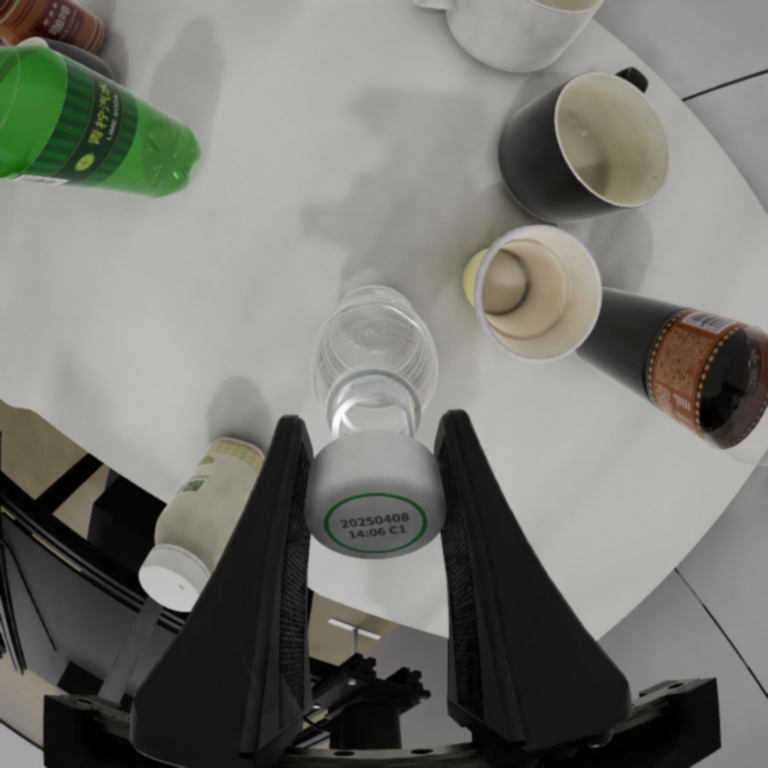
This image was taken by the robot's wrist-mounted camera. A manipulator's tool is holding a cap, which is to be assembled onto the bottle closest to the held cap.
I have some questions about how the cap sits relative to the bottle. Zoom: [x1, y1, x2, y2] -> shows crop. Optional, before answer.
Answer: [250, 360, 460, 570]
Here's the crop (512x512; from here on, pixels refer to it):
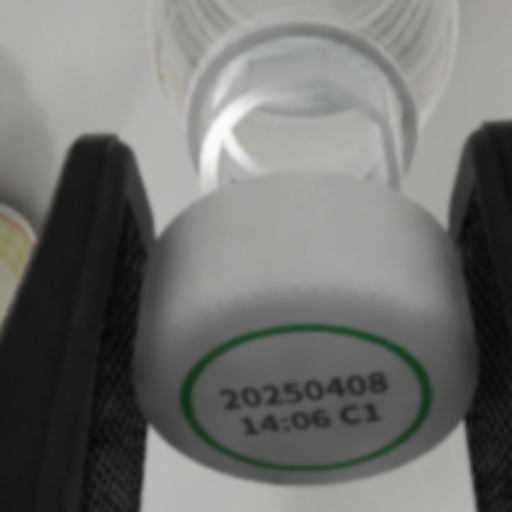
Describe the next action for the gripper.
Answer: Swing the cap's rear end 14° closer to the camera, pivoting on its leading end. Then slide it straight on.
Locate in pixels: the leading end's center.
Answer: (303, 289)
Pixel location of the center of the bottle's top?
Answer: (301, 174)
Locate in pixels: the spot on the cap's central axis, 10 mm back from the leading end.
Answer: (305, 368)
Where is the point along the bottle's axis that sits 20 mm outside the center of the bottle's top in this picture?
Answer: (302, 257)
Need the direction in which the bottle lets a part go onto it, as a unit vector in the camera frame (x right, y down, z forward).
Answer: [-0.02, -0.32, 0.95]
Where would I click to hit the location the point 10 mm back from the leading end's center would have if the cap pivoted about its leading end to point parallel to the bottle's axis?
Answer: (304, 348)
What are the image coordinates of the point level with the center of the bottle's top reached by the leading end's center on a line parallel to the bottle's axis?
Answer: (302, 171)
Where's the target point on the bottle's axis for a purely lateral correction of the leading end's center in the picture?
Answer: (302, 293)
